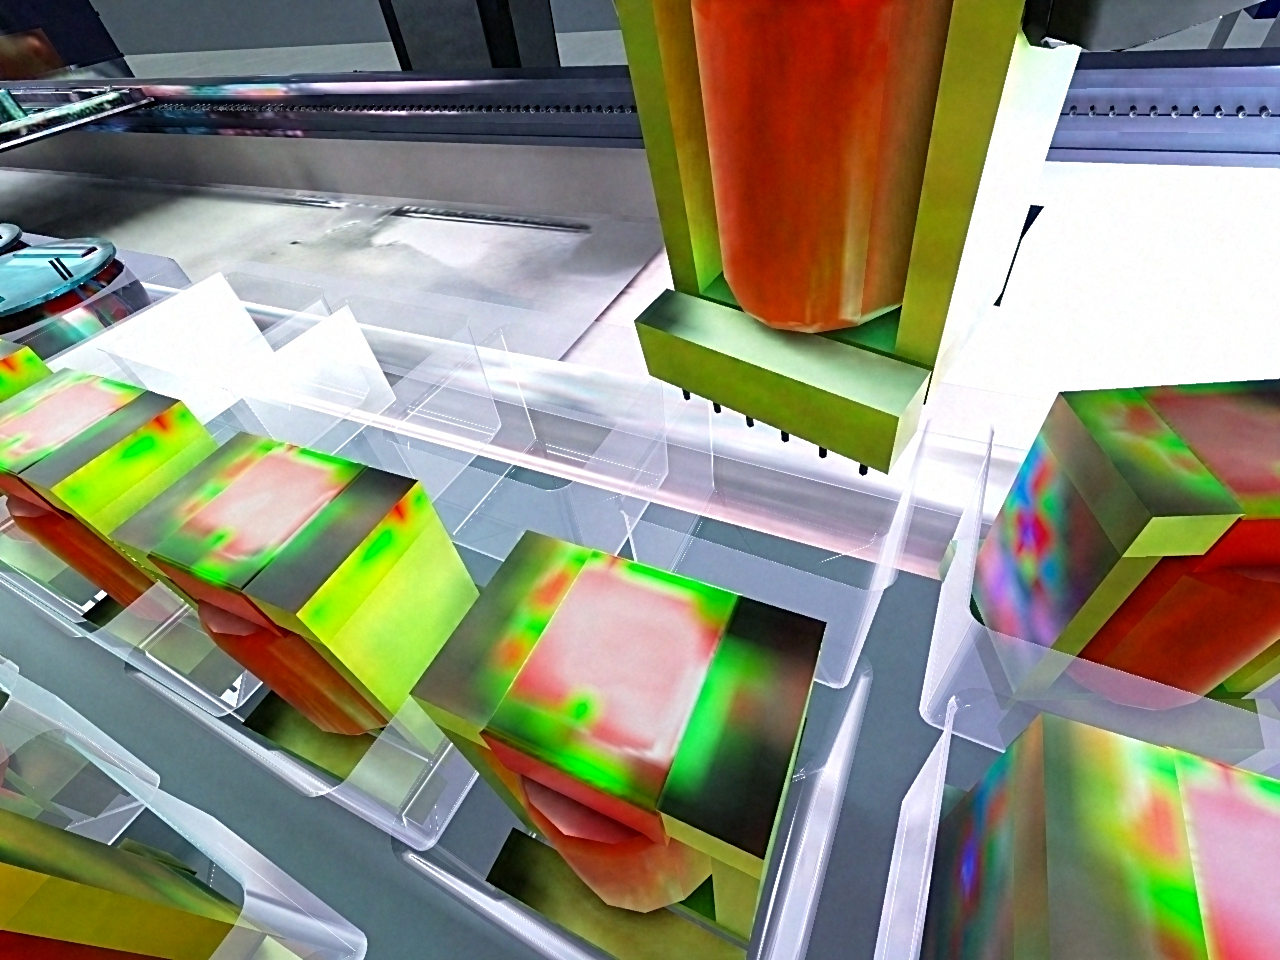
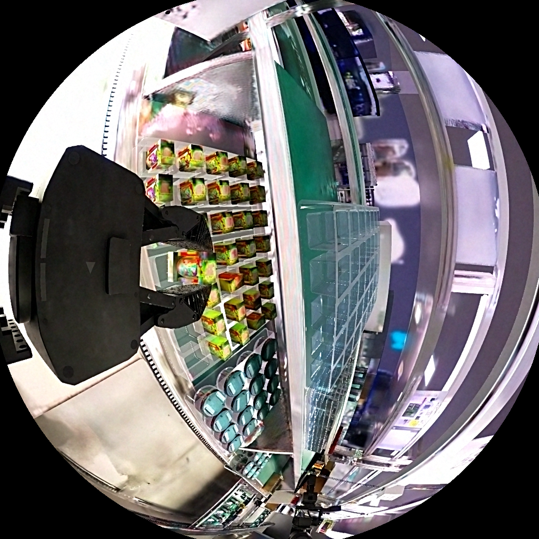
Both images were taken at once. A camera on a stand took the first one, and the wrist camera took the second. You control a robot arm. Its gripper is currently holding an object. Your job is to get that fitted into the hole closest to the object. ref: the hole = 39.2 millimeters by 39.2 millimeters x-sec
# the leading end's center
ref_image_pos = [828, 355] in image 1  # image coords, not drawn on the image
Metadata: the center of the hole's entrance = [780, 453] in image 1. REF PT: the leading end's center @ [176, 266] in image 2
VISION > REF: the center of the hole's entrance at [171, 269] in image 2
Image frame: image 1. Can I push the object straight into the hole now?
Not yet. Swing the object's back end 4.1 degrees right and 9.6 degrees to the far side, pivoting on its leading end. Turn it 13.8 degrees counterclockwise, as seen from its back end. Move the object 5.2 mm left. Then push it straight in.
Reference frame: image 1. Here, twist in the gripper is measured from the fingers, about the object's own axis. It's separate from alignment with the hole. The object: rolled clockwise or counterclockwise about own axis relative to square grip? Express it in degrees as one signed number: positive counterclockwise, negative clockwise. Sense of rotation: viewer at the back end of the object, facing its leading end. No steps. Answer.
2.3
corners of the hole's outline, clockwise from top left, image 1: [708, 360], [937, 403], [890, 596], [607, 508]
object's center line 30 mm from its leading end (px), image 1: [840, 117]
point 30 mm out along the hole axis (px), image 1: [795, 273]
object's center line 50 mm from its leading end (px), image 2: [208, 267]
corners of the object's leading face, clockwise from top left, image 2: [166, 254], [186, 255], [186, 276], [166, 278]
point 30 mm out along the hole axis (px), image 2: [183, 270]
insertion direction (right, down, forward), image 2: [-0.84, -0.06, 0.54]
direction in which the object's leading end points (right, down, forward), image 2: [-0.93, -0.04, 0.38]
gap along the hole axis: 18.3 mm
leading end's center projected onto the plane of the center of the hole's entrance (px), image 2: [169, 265]
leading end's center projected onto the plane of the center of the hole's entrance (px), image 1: [814, 455]
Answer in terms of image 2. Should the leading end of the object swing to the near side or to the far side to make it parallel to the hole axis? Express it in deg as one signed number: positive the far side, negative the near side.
10.4
